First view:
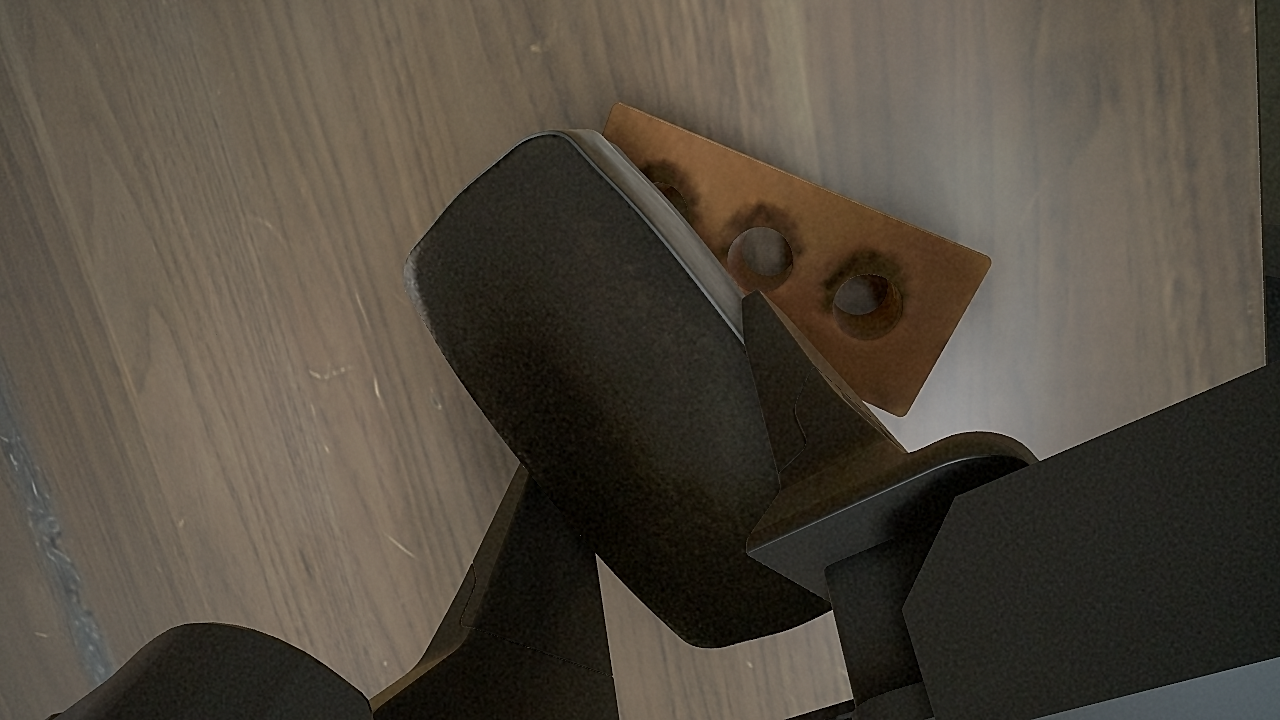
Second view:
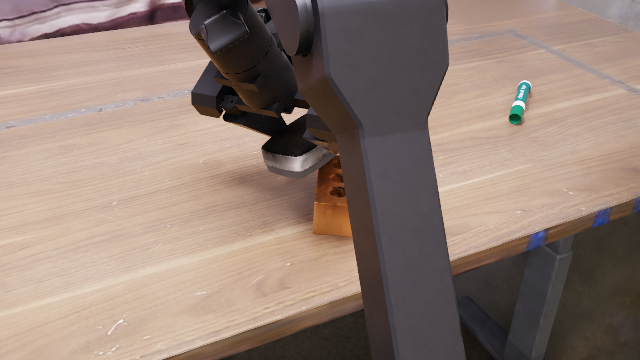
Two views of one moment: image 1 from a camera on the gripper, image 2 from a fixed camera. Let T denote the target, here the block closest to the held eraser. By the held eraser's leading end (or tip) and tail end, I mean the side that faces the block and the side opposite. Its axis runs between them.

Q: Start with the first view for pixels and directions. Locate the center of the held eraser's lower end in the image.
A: (669, 371)
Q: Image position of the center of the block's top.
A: (759, 260)
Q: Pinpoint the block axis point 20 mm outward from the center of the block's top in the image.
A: (752, 269)
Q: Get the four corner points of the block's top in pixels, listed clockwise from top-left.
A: (612, 97), (998, 258), (904, 422), (553, 262)
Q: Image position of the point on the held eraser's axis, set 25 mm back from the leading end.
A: (634, 416)
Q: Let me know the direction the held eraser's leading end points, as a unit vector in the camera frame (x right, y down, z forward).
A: [0.32, -0.36, 0.88]
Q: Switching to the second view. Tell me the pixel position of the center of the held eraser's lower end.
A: (312, 153)
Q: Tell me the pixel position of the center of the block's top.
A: (338, 178)
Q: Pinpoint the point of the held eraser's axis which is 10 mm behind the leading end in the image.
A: (311, 145)
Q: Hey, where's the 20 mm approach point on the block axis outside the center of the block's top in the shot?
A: (339, 161)
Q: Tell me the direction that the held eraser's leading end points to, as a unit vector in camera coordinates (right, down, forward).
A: [0.11, 0.87, 0.48]
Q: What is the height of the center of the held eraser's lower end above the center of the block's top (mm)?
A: 23.0 mm
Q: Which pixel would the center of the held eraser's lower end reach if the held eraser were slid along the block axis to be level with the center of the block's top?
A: (311, 172)
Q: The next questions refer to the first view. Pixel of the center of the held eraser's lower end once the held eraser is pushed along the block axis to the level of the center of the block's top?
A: (686, 350)
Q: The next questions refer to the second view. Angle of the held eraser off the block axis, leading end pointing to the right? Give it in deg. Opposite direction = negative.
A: 10
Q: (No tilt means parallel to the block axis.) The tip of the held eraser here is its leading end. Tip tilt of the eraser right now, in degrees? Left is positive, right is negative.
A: -10°
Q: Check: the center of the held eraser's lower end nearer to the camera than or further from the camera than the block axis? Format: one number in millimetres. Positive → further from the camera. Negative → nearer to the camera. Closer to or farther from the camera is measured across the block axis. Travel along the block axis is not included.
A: 8.4
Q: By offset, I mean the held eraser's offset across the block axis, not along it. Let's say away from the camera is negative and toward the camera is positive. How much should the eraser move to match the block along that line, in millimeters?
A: +8.4 mm
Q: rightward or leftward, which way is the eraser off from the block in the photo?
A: leftward
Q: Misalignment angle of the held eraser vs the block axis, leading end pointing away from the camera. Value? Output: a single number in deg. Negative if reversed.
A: -2
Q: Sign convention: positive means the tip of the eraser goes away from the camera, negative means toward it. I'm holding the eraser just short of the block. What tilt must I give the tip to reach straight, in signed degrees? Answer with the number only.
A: 2
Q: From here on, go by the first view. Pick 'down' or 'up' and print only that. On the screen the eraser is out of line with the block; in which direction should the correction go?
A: up
